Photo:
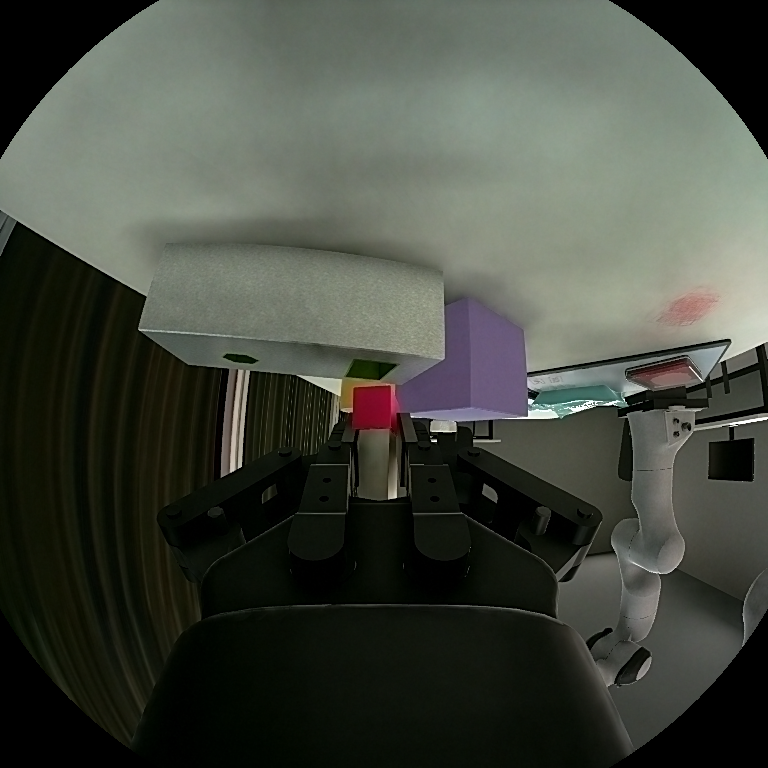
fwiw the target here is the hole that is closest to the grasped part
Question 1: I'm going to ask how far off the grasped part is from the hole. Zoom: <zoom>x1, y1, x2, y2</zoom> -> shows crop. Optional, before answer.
<zoom>260, 300, 510, 550</zoom>
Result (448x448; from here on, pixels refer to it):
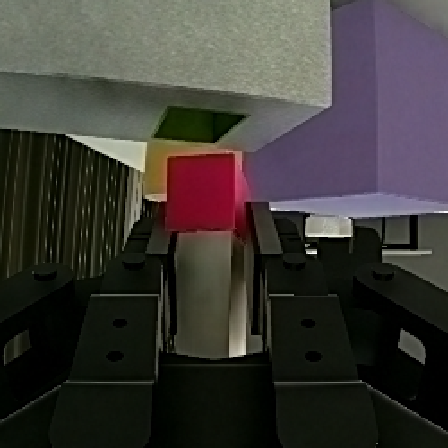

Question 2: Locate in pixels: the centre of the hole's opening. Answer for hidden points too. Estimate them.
(195, 127)

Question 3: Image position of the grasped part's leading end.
(212, 175)

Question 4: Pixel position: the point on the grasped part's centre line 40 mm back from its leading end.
(213, 317)

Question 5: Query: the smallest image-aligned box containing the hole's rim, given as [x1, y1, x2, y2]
[153, 107, 246, 143]

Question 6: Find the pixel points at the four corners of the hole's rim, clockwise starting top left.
(170, 107), (246, 115), (213, 143), (153, 137)

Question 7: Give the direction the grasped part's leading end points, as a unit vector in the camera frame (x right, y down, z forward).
[-0.01, -0.94, 0.33]

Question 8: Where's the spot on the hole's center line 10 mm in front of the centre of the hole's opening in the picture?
(193, 159)

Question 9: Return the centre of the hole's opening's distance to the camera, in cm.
17.0 cm

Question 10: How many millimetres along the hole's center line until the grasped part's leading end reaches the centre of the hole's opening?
16.3 mm

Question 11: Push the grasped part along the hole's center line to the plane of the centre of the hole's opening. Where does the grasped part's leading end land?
(215, 120)

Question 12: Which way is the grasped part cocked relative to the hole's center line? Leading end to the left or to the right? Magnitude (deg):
left, 2.8°

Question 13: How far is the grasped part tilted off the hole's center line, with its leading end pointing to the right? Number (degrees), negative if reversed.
-2.8

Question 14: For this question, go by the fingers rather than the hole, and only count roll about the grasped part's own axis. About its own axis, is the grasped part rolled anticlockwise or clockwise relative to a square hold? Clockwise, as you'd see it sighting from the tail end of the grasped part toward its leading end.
anticlockwise

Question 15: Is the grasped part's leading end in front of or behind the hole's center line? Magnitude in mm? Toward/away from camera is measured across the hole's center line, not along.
Can't tell exactly from this view: probably between 14.0 mm in front and 4.0 mm in front. I'd look again from closer, or from another side.

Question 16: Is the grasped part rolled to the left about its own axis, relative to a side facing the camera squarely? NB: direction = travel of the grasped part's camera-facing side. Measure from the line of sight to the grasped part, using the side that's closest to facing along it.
yes

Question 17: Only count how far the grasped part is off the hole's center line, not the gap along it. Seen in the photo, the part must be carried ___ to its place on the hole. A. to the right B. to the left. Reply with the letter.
B

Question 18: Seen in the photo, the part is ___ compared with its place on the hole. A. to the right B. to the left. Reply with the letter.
A

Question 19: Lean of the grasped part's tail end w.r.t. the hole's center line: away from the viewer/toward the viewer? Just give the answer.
toward

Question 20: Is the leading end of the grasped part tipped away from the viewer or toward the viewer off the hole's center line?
away

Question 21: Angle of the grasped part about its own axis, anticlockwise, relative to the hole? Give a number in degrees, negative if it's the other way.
22.9

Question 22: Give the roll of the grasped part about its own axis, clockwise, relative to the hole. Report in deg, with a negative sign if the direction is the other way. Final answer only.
-22.9
